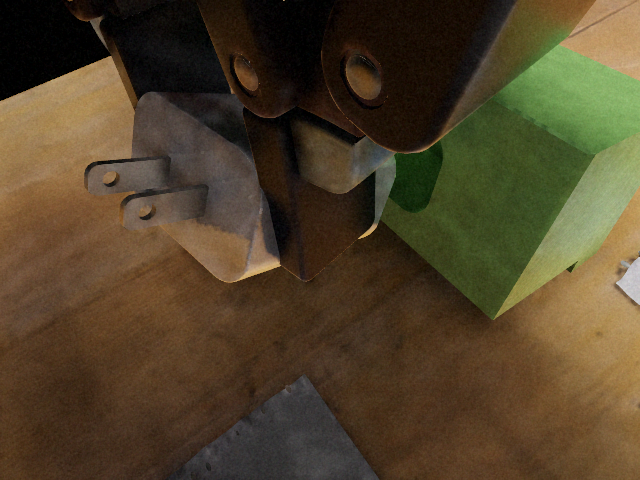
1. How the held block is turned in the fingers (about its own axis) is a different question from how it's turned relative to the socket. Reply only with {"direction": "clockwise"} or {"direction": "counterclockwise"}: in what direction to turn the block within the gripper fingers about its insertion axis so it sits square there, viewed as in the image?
{"direction": "counterclockwise"}

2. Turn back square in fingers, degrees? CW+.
-1.5°

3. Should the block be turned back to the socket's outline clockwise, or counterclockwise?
clockwise

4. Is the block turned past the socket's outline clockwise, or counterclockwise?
counterclockwise

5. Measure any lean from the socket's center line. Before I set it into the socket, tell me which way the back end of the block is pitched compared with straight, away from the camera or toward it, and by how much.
Toward the camera by 17.4°

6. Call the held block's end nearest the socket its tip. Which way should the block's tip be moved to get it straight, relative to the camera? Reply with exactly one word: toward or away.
toward

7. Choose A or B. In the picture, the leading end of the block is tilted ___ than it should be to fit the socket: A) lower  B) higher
A

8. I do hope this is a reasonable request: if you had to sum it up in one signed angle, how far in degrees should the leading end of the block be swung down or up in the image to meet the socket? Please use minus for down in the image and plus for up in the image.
+7.4°

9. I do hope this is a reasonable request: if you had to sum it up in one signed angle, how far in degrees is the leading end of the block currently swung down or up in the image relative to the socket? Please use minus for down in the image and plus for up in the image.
-7.4°
